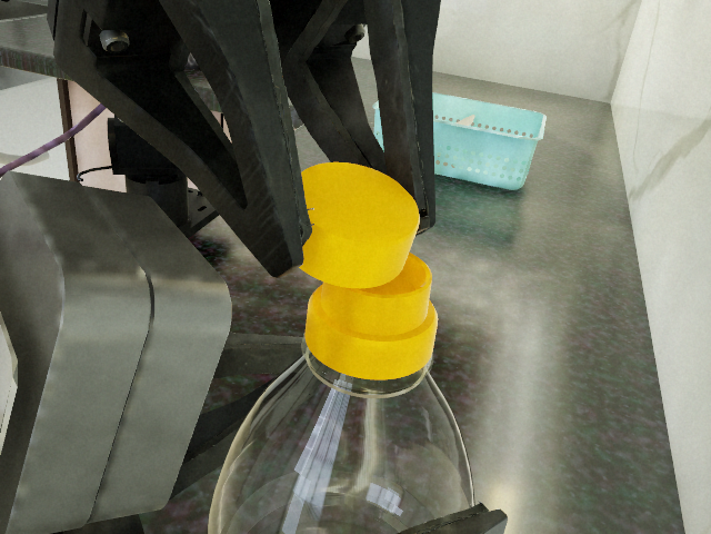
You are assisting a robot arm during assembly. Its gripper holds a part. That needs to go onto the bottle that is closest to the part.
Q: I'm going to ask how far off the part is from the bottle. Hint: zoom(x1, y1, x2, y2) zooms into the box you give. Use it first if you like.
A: zoom(170, 140, 500, 470)
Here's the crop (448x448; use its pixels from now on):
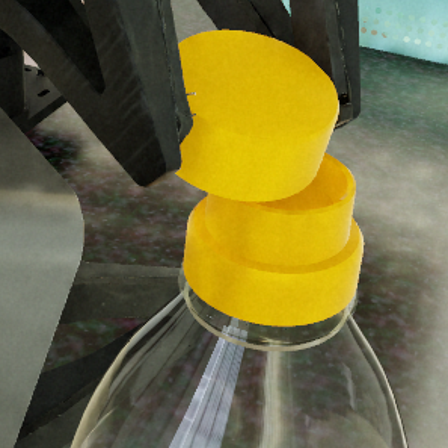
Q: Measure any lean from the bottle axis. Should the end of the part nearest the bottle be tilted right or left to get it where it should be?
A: right
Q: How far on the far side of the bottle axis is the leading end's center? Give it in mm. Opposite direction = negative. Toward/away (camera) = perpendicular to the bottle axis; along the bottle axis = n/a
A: -1
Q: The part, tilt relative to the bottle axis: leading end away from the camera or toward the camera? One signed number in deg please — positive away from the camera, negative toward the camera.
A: 12
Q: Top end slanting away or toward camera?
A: toward
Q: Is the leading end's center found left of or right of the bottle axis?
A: Left
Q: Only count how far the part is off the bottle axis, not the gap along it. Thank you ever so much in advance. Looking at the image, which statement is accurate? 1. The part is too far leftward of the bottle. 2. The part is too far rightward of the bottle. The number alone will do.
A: 1
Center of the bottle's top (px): [284, 173]
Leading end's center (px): [235, 140]
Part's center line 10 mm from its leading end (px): [249, 93]
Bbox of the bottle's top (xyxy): [211, 138, 356, 213]
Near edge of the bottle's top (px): [281, 212]
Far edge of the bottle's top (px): [286, 139]
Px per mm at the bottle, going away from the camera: 2.9
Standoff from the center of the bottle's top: 5 mm
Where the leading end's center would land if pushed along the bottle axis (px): [232, 168]
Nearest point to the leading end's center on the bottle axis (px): [288, 145]
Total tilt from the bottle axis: 14 degrees
